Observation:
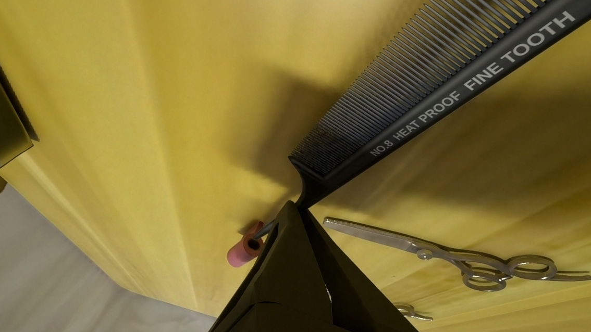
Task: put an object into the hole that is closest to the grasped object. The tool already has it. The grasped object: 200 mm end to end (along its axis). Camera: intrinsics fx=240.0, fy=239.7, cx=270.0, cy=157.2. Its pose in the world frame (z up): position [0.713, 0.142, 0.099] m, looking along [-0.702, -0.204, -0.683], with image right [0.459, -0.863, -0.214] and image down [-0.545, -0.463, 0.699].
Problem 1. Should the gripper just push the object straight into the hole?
No. Swing the object's back end 3° to the right and 4° toward the top of the picture, pivoting on its leading end. Move the object 2.0 mm to the right and 2.7 mm toward the bottom of the picture. Then push it straight in.

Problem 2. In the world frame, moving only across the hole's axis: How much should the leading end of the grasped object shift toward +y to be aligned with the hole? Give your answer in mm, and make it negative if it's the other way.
-2.6

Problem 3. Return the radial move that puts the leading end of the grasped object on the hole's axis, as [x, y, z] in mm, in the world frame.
[0.0, -2.6, 2.1]

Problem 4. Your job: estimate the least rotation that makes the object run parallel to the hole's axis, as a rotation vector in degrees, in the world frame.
[0, 4, -2]

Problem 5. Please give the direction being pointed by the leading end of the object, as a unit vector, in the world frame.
[-1.00, -0.03, -0.08]

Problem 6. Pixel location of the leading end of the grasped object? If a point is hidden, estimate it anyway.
[254, 238]

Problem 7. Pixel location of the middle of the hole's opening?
[253, 244]

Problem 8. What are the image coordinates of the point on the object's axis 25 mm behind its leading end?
[268, 229]

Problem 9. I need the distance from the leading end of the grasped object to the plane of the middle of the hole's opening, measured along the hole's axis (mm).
5.8

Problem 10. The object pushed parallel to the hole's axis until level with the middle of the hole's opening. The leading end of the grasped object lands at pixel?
[251, 240]
